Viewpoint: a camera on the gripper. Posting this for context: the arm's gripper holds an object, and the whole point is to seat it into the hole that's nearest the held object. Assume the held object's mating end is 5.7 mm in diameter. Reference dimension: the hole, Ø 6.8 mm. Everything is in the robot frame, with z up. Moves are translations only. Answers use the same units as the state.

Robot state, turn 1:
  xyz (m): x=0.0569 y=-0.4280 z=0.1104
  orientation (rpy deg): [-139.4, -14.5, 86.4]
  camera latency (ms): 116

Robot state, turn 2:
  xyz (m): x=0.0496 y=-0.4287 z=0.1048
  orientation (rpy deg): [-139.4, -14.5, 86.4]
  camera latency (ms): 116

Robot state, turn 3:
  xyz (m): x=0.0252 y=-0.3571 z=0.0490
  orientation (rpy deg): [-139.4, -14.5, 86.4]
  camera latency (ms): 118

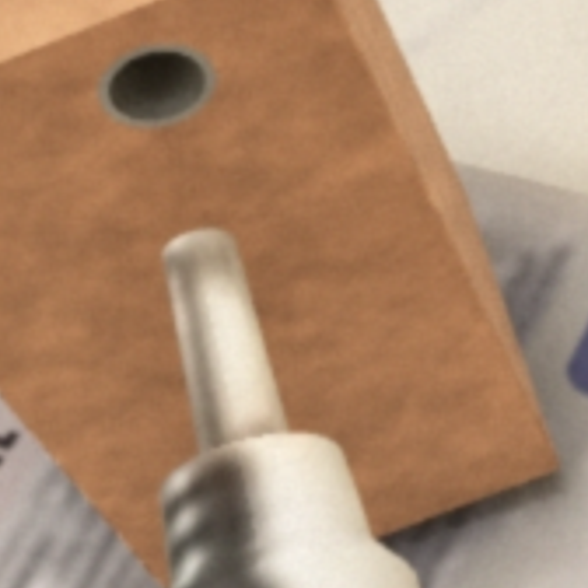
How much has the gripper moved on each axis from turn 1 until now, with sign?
x=-0.0317 y=0.0709 z=-0.0614

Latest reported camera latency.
118 ms
